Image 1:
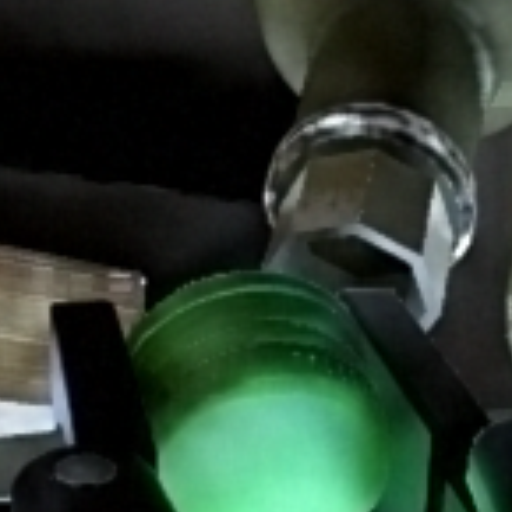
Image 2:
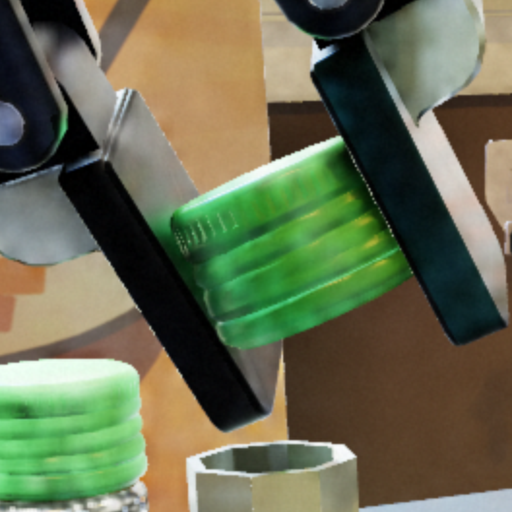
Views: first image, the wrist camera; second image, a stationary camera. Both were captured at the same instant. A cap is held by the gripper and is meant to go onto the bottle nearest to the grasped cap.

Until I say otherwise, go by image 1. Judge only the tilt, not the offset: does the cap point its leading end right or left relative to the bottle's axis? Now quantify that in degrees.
left, 21°
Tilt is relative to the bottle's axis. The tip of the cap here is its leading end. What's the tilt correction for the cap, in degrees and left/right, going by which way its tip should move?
21° right
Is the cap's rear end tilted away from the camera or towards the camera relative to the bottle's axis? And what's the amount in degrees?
towards, 6°
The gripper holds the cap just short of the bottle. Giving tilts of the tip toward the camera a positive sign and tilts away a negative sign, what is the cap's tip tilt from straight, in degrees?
-6°
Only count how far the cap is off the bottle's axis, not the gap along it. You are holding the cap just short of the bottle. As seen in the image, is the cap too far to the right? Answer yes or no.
No
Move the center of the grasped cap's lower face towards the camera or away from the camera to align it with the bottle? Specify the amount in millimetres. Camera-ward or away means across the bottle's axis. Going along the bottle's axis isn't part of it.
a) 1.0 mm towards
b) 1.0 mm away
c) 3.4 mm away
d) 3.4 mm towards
c
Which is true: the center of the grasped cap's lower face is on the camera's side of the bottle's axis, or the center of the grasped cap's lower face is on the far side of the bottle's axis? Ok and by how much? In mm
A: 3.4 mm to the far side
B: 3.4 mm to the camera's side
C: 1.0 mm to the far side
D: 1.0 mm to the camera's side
B
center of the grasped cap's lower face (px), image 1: (236, 363)
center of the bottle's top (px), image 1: (349, 297)
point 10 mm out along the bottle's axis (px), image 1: (334, 357)
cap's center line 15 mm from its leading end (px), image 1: (262, 467)
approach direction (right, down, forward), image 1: [0.35, -0.65, 0.67]
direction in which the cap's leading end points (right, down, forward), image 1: [-0.01, -0.63, 0.77]
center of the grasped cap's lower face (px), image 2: (330, 308)
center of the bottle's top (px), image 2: (270, 457)
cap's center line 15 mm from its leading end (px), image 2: (275, 187)
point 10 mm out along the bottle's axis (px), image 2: (265, 375)
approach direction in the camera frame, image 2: [0.03, 0.98, 0.22]
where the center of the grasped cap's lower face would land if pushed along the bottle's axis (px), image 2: (338, 465)
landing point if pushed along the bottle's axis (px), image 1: (271, 250)
